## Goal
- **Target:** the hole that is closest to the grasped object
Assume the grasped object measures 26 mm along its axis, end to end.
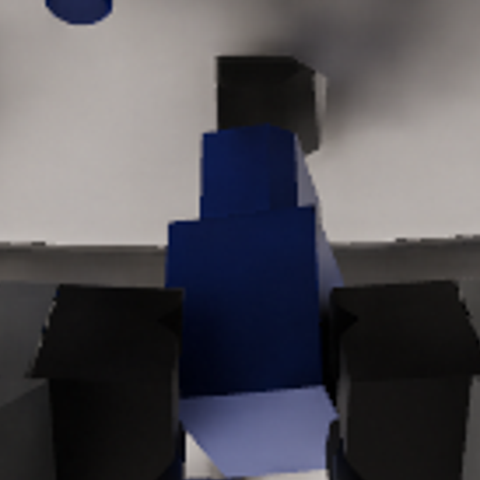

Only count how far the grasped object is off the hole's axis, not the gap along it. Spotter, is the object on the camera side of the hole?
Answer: No
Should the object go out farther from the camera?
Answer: No
